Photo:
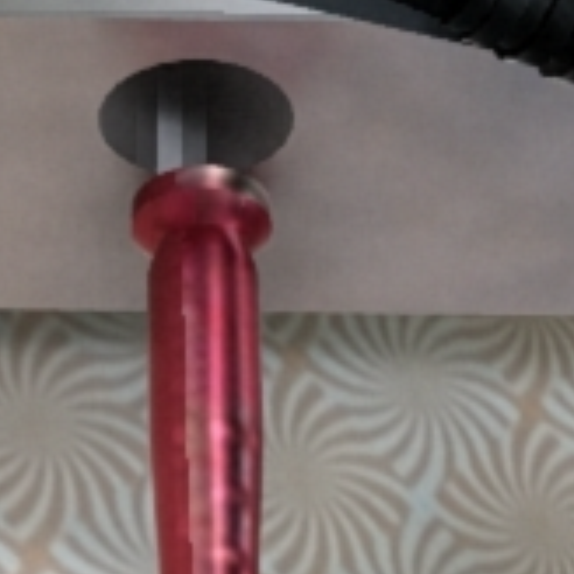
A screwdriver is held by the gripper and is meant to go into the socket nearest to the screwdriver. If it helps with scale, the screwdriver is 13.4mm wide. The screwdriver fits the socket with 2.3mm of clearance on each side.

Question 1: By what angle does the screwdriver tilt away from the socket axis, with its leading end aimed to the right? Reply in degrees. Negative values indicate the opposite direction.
-1
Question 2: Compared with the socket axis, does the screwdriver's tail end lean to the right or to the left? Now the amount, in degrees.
1° right
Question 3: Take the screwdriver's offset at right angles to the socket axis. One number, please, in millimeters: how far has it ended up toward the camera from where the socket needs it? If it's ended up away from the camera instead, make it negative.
-11 mm
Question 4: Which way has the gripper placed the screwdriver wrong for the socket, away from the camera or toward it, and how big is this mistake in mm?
Away from the camera, 11 mm.
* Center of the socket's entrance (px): (196, 120)
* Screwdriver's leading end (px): (200, 199)
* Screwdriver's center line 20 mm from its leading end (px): (204, 375)
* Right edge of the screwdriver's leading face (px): (271, 198)
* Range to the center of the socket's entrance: 24.5 cm
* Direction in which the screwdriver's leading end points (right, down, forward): [-0.01, -0.88, 0.48]
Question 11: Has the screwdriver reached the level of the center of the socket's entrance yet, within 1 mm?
Yes
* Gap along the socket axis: 0.001 m
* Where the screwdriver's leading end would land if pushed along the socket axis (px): (200, 192)
